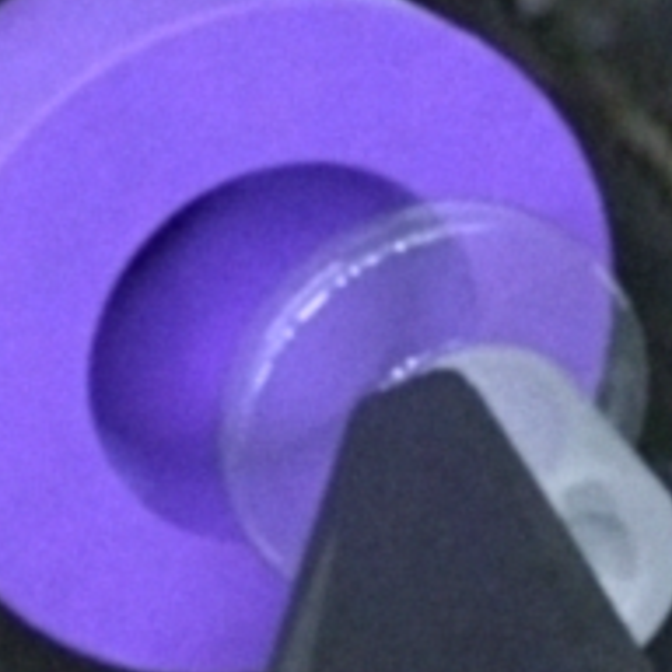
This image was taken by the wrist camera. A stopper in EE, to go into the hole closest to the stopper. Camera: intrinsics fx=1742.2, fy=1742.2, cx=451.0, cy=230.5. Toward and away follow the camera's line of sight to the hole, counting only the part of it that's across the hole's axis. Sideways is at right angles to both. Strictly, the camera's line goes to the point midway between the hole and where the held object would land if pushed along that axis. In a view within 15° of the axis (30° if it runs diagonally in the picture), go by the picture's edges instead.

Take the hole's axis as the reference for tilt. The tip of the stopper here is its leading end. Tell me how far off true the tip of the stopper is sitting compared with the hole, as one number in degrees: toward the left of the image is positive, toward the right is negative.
-3°
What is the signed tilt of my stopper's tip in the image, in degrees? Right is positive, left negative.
3°
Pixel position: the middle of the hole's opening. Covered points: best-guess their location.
(293, 359)
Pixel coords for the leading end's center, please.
(425, 399)
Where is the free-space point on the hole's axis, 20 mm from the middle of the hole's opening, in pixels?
(371, 451)
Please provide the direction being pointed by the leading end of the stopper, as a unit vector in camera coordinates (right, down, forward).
[-0.36, -0.35, 0.86]
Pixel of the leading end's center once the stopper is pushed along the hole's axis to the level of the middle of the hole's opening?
(355, 327)
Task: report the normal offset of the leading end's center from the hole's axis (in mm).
6.6 mm
